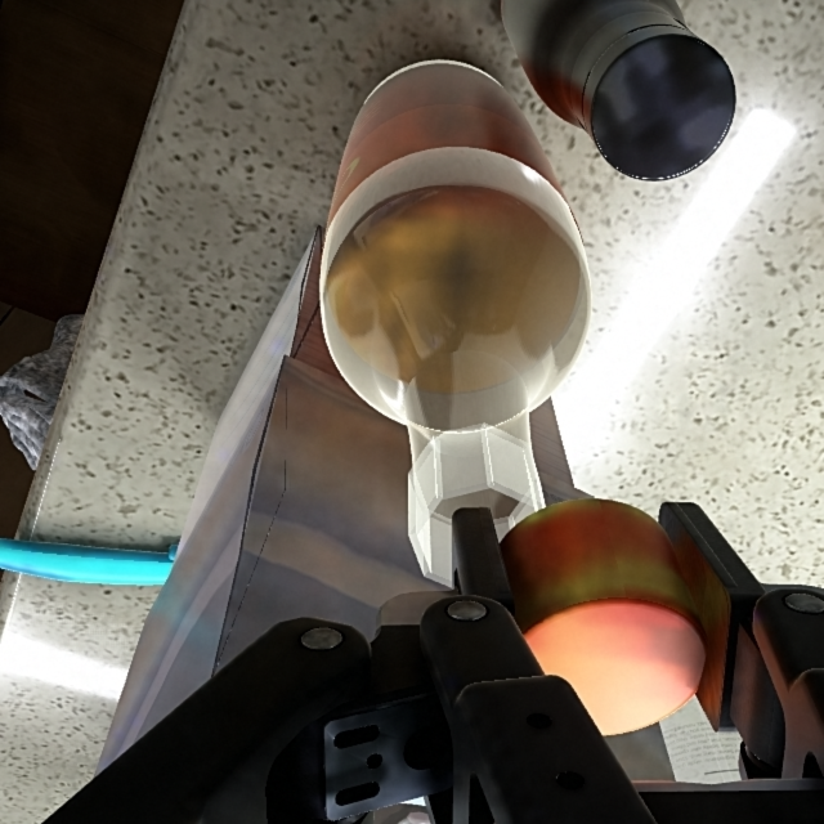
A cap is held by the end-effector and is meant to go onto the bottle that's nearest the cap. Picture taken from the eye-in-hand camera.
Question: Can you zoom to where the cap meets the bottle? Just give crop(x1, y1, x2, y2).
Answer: crop(324, 300, 824, 800)
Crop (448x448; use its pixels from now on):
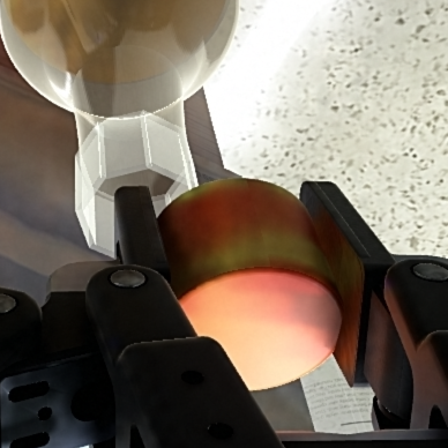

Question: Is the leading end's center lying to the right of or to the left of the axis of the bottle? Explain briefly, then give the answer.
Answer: Leading end at [229, 238], bottle at [140, 215]
Gap along the axis ≈ 8.6 mm
Pushed straight on, it lands at [222, 209]
Its miss has a component of 82.0 px right
Scale that way ≈ 5.13 px/mm
Offset = 82.0 / 5.13 = 16.0 mm
=> right

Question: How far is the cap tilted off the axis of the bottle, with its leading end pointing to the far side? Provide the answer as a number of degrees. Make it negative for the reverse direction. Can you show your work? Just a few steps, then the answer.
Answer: Leading end at [229, 238]
20 mm back along its center line: [248, 321]
If it were straight, that would be at [248, 316]
The difference has a component of 5.9 px to the far side
At about 4.29 px/mm, that's 5.9 / 4.29 = 1.4 mm
Its rear end leans asin(1.4 / 20) = 4° that way, so its leading end points to the near side
=> -4

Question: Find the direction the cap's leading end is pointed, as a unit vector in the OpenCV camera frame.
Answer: [-0.02, -0.57, 0.82]

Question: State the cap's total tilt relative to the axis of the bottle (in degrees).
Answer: 4
